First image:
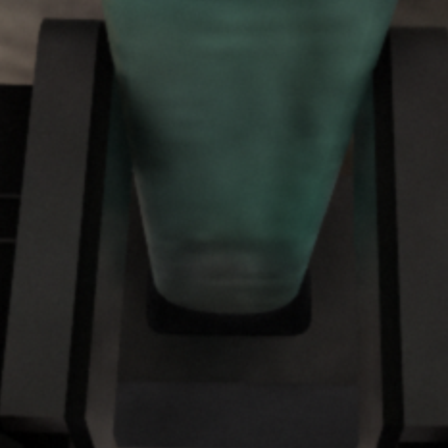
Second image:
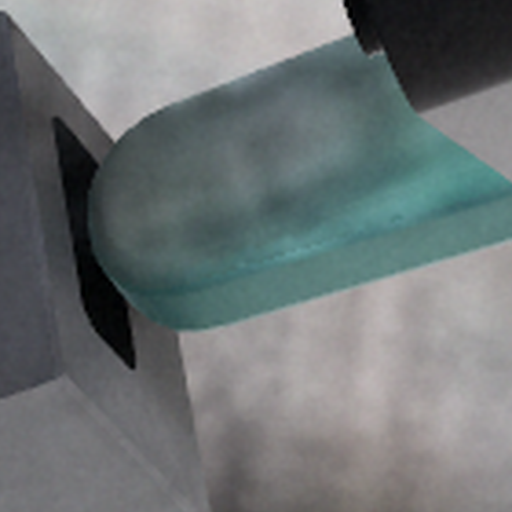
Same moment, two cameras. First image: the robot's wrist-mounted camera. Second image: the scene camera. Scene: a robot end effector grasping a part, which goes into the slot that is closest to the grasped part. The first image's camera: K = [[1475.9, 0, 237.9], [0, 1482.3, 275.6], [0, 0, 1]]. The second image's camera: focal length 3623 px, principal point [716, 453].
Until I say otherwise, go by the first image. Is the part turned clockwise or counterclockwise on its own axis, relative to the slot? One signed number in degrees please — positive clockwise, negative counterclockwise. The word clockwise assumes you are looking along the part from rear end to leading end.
1

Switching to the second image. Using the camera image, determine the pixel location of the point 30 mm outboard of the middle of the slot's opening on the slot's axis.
[445, 114]

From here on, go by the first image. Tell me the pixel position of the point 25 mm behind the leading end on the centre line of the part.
[233, 207]

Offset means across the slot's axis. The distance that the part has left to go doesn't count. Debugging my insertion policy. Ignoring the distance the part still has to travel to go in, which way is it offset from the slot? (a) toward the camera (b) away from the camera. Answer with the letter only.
b

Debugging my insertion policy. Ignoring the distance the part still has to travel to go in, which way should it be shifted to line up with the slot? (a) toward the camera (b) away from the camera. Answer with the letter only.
a

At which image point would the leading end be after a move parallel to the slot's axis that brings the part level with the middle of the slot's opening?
[228, 283]

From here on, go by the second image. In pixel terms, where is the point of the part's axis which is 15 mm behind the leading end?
[278, 190]

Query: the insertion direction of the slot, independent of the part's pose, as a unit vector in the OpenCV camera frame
[-0.94, 0.32, 0.14]

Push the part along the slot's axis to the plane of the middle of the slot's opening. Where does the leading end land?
[103, 251]

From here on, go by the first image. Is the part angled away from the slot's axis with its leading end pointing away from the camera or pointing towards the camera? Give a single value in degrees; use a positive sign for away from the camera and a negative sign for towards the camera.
0

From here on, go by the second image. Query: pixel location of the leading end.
[104, 250]

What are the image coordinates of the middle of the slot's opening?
[94, 242]

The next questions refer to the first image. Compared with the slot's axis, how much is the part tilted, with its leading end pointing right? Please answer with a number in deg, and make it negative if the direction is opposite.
-1

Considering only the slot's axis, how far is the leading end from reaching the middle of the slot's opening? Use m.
0.000 m

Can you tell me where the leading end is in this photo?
[228, 282]

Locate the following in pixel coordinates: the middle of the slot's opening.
[229, 295]

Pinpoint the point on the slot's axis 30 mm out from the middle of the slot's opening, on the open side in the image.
[231, 204]

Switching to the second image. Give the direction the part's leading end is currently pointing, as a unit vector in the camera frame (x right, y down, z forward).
[-0.94, 0.31, 0.14]

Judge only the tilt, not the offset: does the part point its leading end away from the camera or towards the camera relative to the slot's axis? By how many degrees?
0 deg
